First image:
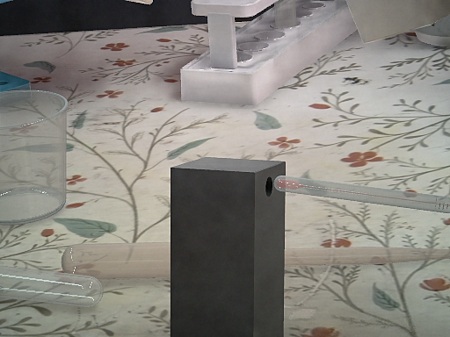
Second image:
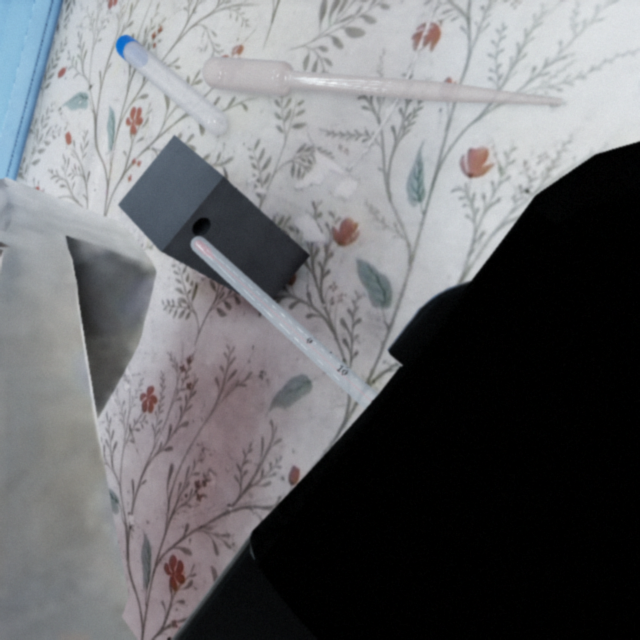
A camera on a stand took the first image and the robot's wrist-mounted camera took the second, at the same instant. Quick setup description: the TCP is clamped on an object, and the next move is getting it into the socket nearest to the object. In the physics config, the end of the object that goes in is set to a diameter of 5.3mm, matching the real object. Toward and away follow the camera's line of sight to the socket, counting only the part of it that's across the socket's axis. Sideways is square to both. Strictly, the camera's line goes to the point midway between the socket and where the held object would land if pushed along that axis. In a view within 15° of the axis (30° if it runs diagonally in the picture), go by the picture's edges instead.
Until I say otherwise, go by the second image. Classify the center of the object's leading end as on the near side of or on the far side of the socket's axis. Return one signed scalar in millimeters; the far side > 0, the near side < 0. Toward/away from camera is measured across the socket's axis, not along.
-1.6

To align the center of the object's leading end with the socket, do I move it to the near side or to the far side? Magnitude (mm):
1.6 mm to the far side
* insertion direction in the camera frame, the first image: [-0.93, -0.05, 0.36]
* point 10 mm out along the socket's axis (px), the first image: (297, 188)

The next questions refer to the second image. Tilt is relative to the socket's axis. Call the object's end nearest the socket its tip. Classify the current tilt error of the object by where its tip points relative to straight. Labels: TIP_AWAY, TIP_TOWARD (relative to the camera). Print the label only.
TIP_TOWARD

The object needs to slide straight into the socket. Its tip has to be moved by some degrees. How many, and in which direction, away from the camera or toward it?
4 degrees, away from the camera.
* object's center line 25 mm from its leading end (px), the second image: (243, 285)
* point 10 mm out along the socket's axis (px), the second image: (218, 243)
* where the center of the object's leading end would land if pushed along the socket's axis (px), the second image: (188, 234)
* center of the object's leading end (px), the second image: (194, 240)
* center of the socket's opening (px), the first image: (269, 186)
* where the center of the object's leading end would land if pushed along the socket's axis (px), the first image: (264, 181)
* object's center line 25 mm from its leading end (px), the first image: (347, 192)

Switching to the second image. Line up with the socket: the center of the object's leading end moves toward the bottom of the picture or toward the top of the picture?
up
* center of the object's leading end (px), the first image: (274, 182)
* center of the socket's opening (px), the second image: (201, 226)

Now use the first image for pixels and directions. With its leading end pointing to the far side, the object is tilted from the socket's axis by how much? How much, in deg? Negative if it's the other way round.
-2
